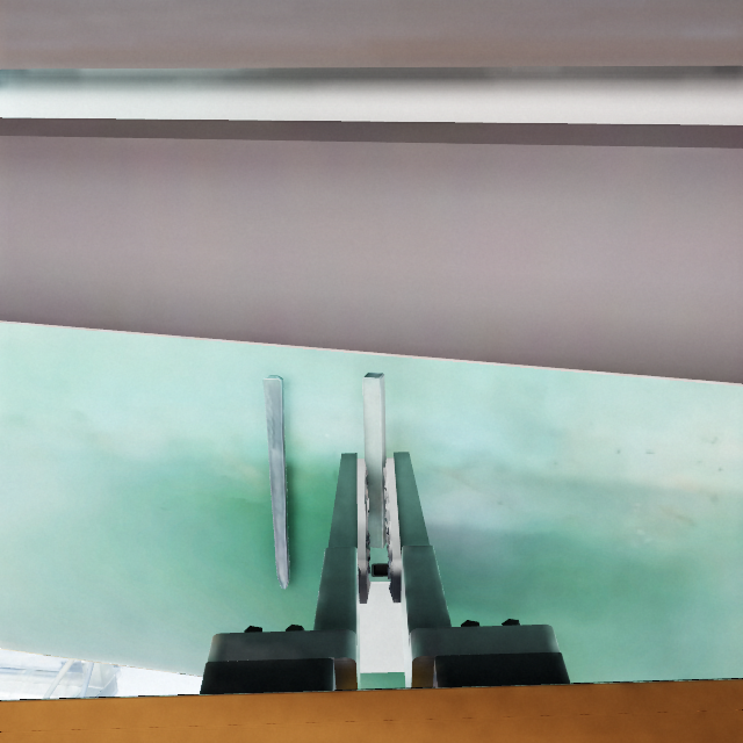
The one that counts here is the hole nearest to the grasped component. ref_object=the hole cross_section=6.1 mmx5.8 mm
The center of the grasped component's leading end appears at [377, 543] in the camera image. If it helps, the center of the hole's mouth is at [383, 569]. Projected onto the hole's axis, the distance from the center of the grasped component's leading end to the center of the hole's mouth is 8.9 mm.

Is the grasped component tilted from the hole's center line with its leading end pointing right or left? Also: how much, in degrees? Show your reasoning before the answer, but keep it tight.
Leading end at [377, 543]
50 mm back along its center line: [373, 381]
If it were straight, that would be at [373, 379]
The difference has a component of 0.7 px right
At about 3.65 px/mm, that's 0.7 / 3.65 = 0.2 mm
Its back end leans asin(0.2 / 50) = 0° that way
Answer: 0°
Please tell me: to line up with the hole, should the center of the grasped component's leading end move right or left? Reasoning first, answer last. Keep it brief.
Leading end at [377, 543], hole at [383, 569]
Gap along the axis ≈ 8.9 mm
Pushed straight in, it lands at [378, 570]
Its miss has a component of 5.3 px left
Scale that way ≈ 3.36 px/mm
Offset = 5.3 / 3.36 = 1.6 mm
Answer: Right
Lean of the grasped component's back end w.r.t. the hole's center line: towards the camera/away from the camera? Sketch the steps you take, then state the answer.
Leading end at [377, 543]
50 mm back along its center line: [373, 381]
If it were straight, that would be at [373, 379]
The difference has a component of 2.3 px towards the camera
At about 0.96 px/mm, that's 2.3 / 0.96 = 2.4 mm
Its back end leans asin(2.4 / 50) = 3° that way, so its leading end points away from the camera
Answer: Towards
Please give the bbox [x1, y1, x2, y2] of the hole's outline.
[373, 564, 393, 575]
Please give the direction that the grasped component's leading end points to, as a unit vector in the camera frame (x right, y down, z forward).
[0.02, 0.95, 0.30]
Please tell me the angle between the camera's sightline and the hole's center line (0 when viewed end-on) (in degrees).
59
